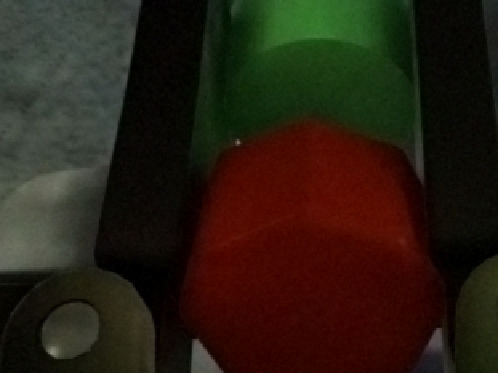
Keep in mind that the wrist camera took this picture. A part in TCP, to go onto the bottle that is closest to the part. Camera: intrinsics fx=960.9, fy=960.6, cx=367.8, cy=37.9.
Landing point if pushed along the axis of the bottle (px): (320,113)

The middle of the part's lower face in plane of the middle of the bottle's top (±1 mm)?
No
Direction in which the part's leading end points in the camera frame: [-0.01, -0.48, 0.88]
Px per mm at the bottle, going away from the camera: 6.3
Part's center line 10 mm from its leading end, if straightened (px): (314,306)

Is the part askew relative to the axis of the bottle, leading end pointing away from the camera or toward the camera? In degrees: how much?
Away, 11 degrees

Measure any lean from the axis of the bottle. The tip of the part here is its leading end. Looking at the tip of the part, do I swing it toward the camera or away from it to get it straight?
Toward
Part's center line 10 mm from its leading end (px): (313,291)
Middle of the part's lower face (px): (317,221)
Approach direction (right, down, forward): [-0.02, -0.64, 0.77]
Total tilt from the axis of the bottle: 11 degrees
